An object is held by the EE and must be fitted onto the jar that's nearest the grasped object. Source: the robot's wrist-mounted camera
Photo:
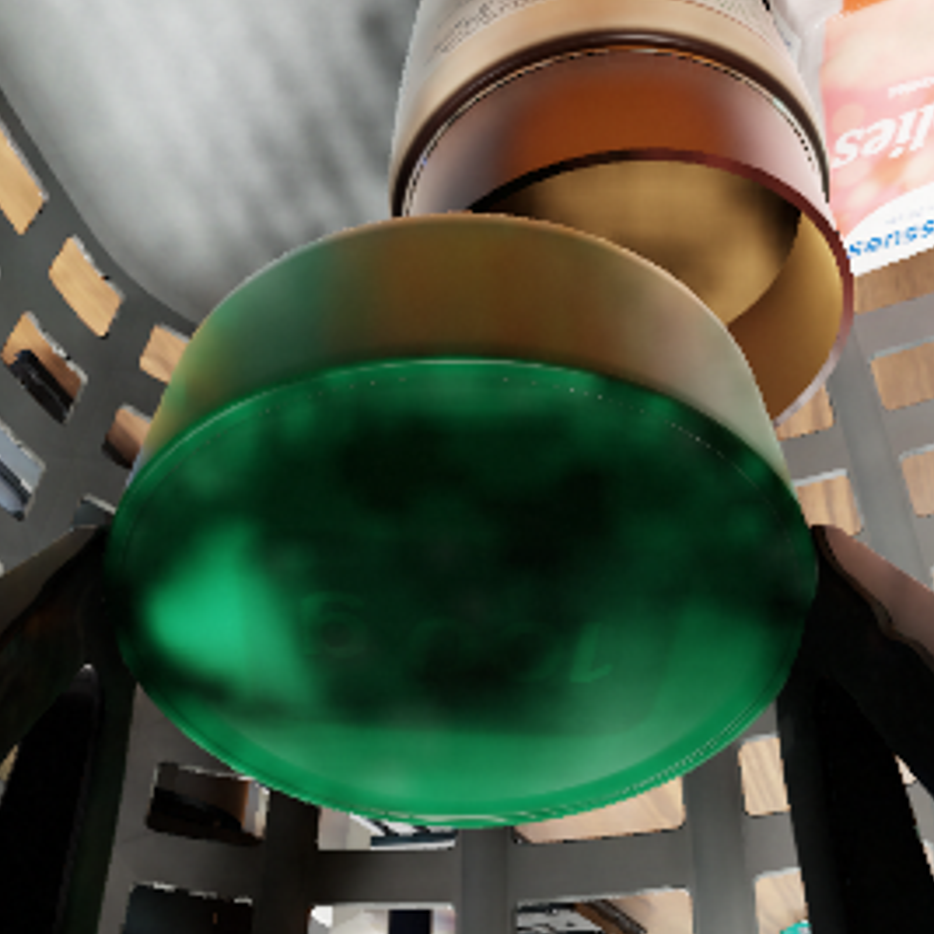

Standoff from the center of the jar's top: 23.8 mm

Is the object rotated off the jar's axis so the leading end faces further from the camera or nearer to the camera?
Further

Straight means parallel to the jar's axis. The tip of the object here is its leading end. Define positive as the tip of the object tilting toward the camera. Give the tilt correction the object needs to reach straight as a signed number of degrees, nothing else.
12
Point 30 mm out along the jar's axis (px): x=653, y=535
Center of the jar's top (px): x=630, y=340
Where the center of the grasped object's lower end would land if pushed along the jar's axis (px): x=468, y=337
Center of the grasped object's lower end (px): x=462, y=487
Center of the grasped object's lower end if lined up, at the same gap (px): x=648, y=489
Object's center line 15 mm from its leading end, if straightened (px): x=457, y=604

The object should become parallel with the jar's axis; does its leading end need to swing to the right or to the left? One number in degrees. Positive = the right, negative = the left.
2

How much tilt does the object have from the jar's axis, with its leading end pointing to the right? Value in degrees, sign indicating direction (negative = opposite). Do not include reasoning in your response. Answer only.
-2
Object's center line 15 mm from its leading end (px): x=459, y=585

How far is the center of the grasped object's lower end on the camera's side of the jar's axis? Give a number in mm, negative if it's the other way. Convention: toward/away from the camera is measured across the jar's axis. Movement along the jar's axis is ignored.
2.0

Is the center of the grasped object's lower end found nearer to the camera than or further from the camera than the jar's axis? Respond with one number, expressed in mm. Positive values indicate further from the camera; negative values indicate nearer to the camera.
-2.0
